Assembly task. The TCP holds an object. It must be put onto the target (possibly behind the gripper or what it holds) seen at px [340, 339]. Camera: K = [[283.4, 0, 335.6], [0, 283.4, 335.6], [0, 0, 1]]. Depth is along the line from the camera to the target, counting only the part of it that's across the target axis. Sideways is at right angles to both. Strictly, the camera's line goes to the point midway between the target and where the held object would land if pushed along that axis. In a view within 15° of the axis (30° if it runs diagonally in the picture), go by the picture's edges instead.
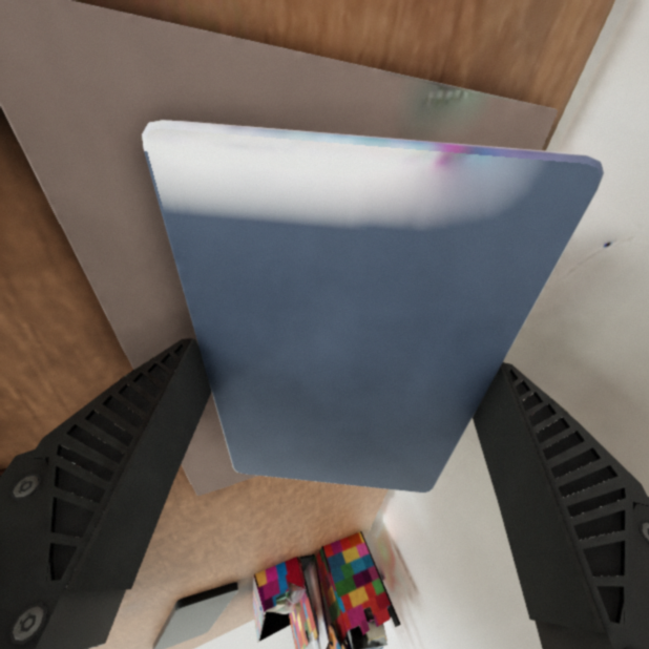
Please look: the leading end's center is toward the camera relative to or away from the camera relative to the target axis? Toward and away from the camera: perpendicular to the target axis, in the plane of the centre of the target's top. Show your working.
Leading end at (344, 361), target at (340, 339)
Gap along the axis ≈ 40.4 mm
Pushed straight on, it lands at (313, 310)
Its miss has a component of 38.7 px toward the camera
Scale that way ≈ 1.39 px/mm
Offset = 38.7 / 1.39 = 27.8 mm
=> toward
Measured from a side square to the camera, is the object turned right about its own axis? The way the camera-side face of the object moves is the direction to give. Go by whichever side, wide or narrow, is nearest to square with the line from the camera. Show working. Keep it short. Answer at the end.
Across its leading end, its midline runs from (218, 348) to (473, 373)
Square to the camera, that would run from (218, 351) to (475, 371)
So it's rolled about 2° right
=> yes
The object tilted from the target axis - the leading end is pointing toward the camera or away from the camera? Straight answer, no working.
away
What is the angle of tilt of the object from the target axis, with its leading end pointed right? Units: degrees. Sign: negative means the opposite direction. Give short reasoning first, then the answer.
Leading end at (344, 361)
10 mm back along its center line: (343, 378)
If it were straight, that would be at (355, 378)
The difference has a component of 10.1 px left
At about 2.63 px/mm, that's 10.1 / 2.63 = 3.8 mm
Its tail end leans asin(3.8 / 10) = 22° that way, so its leading end points right
=> 22
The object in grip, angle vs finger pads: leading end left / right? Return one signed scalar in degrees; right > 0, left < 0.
1
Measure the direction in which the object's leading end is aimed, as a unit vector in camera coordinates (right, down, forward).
[0.07, -0.59, 0.81]
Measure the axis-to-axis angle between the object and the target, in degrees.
26°
